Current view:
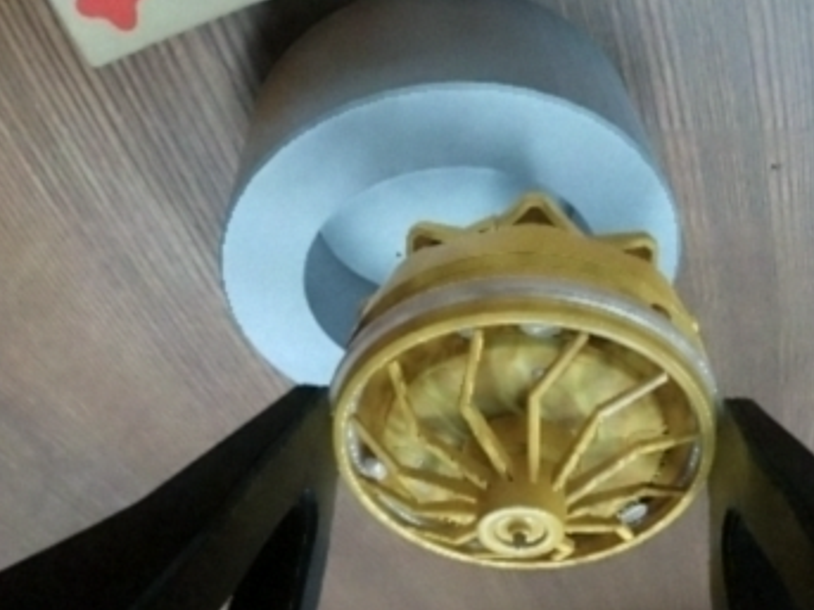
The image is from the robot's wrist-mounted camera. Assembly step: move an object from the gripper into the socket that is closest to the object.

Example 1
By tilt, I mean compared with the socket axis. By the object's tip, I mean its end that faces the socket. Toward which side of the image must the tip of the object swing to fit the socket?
Left
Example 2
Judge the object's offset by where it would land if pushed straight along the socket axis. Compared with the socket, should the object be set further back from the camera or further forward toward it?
Further back
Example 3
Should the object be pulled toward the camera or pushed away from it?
pushed
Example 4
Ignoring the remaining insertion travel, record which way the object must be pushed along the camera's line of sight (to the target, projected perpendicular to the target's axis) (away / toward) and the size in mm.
Away, 7.6 mm
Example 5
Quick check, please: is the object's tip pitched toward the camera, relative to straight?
No
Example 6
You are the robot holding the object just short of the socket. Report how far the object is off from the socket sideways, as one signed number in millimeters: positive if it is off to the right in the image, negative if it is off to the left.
+10.6 mm
